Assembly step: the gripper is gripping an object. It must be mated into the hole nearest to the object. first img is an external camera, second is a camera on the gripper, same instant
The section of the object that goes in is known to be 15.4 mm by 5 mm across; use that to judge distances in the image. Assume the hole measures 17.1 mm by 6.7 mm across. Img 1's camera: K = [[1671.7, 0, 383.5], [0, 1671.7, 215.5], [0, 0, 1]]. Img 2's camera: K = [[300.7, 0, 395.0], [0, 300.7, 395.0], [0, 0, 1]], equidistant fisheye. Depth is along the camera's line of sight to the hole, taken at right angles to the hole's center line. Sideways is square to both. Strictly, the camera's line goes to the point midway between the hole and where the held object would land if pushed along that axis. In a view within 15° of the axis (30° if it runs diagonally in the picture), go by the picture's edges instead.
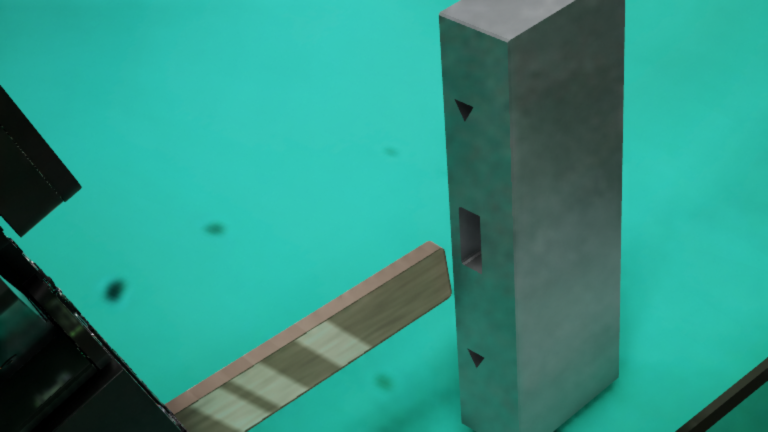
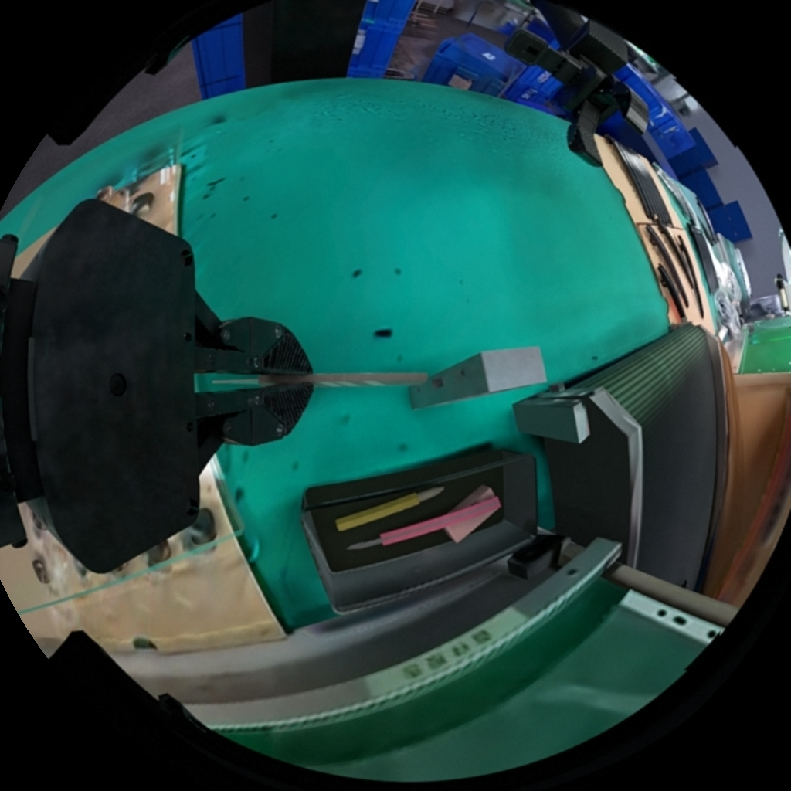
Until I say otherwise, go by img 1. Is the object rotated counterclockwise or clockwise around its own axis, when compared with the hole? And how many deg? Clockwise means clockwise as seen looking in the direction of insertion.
Counterclockwise, 4°
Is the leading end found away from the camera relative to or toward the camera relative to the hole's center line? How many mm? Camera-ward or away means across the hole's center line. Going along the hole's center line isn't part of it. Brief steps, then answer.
Img 1: leading end at [442, 266], hole at [470, 240]
Img 2: leading end at [425, 379], hole at [437, 383]
Let g be the gap along the axis, d the offset away from img 1's camera, and s the offset downward in img 1
s ≈ 1.3 mm
In img 1 it looks 9.0 mm out along the axis: 0.81 g + 0.58 d = 9.0
In img 2 it looks -3.9 mm across the axis (down is positive): -0.61 d + 0.8 s = -3.9
Solving: g = 5.3 mm, d = 8.1 mm
Answer: Away, 8.1 mm
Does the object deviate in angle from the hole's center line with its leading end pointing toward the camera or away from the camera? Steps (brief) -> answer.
Leading end at [442, 266]
50 mm back along its center line: [273, 374]
If it were straight, that would be at [289, 373]
The difference has a component of 17.2 px away from the camera
At about 2.1 px/mm, that's 17.2 / 2.1 = 8.2 mm
Its tail end leans asin(8.2 / 50) = 9° that way, so its leading end points toward the camera
Answer: Toward
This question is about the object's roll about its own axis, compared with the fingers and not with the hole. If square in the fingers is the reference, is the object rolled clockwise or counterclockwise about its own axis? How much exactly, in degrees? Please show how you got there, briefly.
Across its leading end, its midline runs from [437, 241] to [447, 290]
Square in the fingers, that would run from [441, 245] to [442, 287]
So it's rolled about 13° counterclockwise
Answer: Counterclockwise, 13°
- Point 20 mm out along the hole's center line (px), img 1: [412, 280]
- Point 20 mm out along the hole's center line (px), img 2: [409, 387]
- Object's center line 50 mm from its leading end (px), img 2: [350, 379]
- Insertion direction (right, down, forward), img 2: [0.95, -0.15, 0.28]
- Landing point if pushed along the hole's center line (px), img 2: [432, 378]
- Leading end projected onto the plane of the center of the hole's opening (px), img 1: [457, 255]
